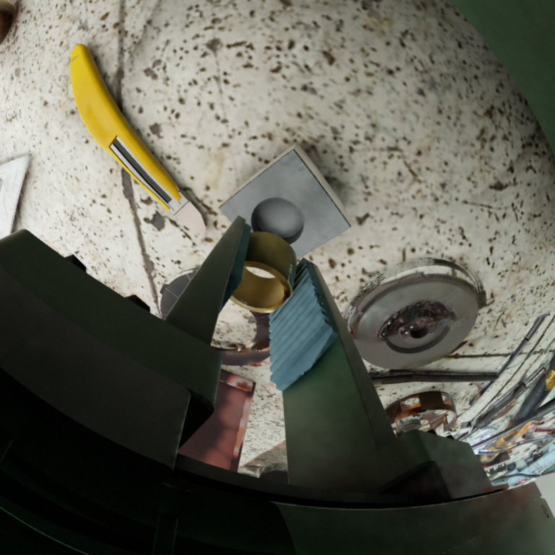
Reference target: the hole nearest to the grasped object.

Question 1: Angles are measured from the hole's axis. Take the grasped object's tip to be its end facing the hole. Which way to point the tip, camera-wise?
Away from the camera.
